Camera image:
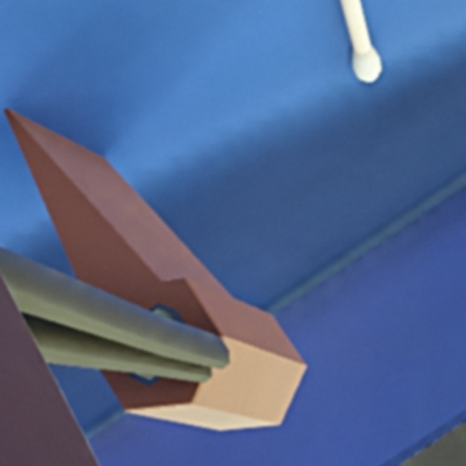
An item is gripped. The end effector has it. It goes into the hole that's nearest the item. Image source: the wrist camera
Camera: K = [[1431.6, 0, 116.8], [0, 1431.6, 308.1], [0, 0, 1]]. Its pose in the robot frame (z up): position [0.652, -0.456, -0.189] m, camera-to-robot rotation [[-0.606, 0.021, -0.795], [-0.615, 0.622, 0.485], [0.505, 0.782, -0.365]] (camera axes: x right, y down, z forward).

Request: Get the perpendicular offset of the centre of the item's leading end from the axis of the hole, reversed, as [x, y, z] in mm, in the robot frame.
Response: [1.4, 5.0, -6.3]
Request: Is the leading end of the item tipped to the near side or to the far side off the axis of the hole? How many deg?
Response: far side, 1°
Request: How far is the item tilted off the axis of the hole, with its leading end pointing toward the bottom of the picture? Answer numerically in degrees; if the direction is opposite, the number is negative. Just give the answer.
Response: -1
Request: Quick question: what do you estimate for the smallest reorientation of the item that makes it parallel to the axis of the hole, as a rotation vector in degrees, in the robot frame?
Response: [0, 1, -1]
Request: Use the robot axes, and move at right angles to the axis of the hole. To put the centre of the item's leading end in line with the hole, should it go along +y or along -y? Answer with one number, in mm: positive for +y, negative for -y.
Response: 5
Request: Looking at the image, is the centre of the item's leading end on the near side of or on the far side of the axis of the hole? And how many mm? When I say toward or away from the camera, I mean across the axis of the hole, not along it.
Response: near side, 8 mm
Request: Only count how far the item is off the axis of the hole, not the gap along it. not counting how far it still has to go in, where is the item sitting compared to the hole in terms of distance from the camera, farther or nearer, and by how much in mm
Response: nearer, 8 mm
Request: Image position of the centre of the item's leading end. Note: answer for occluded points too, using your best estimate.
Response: (207, 357)
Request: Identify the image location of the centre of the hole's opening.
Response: (153, 344)
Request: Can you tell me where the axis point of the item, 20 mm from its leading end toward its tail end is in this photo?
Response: (142, 341)
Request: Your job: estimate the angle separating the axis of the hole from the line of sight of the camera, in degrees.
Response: 25°
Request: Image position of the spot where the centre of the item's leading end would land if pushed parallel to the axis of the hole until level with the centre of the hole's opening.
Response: (211, 359)
